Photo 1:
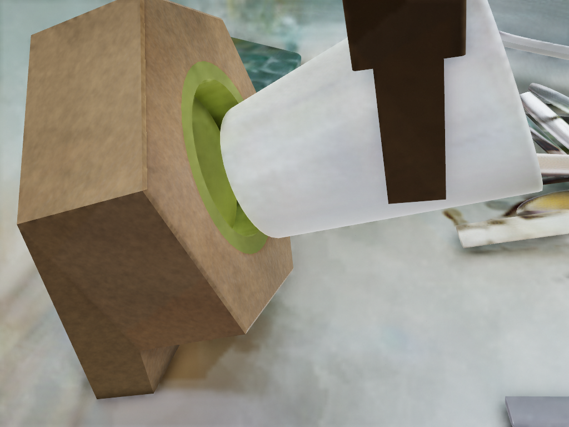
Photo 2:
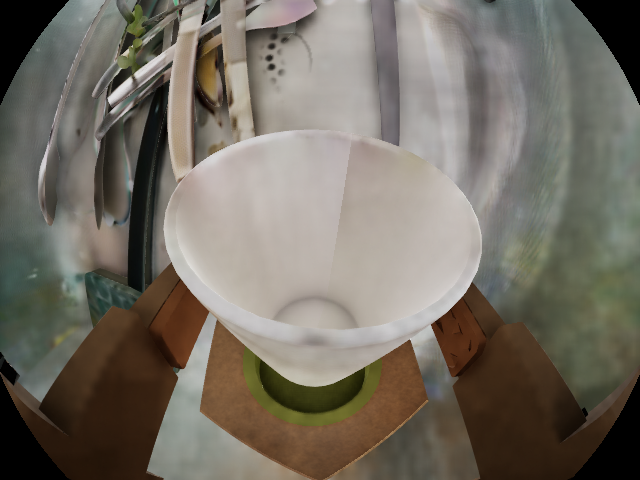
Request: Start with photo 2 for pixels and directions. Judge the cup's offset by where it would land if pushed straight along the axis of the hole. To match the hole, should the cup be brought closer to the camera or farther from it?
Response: Closer
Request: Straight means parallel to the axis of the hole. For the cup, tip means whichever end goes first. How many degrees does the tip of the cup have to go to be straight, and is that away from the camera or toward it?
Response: 7°, toward the camera
